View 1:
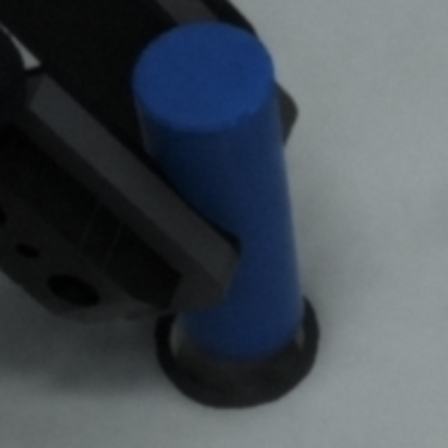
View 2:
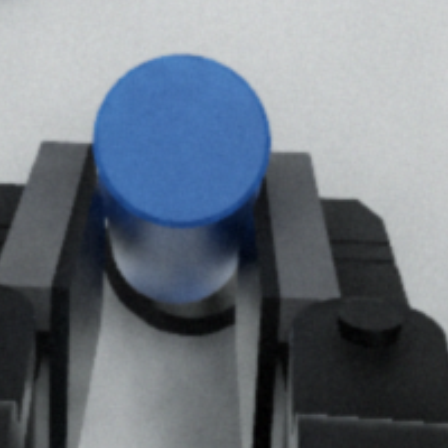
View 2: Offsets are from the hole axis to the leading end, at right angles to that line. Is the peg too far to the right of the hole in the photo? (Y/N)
N

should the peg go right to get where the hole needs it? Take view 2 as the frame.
yes

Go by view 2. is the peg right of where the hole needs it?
no

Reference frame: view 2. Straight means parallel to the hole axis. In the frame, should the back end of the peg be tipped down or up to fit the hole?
up

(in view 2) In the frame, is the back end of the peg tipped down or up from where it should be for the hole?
down

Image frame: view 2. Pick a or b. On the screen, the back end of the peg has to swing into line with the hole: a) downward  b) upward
b
